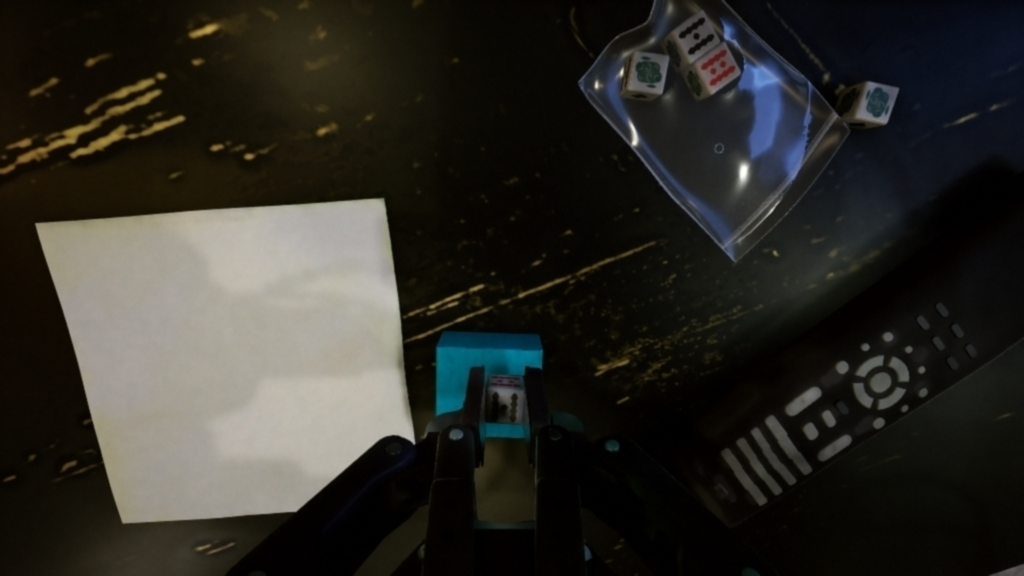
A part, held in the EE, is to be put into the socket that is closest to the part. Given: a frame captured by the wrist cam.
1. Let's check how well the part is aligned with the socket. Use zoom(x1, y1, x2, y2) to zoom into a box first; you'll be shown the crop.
zoom(450, 320, 550, 420)
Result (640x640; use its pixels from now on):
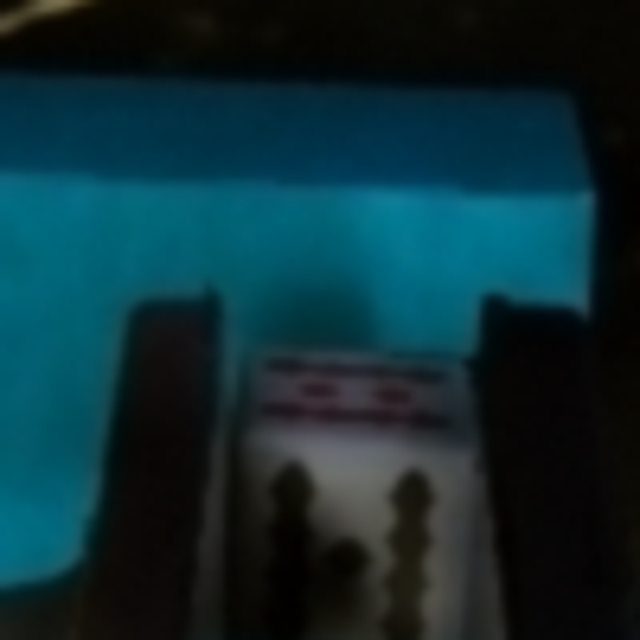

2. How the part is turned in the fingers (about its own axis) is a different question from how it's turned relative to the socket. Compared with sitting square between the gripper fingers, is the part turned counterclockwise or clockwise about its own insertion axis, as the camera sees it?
Clockwise

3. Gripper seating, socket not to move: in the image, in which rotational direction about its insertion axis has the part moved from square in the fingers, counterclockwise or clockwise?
Clockwise

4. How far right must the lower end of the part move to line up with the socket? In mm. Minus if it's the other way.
2

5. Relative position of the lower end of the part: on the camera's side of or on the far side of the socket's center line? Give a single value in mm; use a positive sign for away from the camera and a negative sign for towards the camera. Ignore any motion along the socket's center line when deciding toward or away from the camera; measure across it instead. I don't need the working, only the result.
-6

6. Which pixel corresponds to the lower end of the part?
(348, 455)

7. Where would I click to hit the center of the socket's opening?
(382, 466)

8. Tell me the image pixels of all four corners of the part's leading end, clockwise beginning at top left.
(239, 339), (473, 355), (455, 568), (225, 554)

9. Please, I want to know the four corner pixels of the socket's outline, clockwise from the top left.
(265, 348), (509, 357), (497, 581), (257, 573)

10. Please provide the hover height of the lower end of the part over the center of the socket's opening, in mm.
12 mm

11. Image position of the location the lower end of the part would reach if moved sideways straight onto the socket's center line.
(384, 540)

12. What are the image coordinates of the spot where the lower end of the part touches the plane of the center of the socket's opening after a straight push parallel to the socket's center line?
(348, 384)
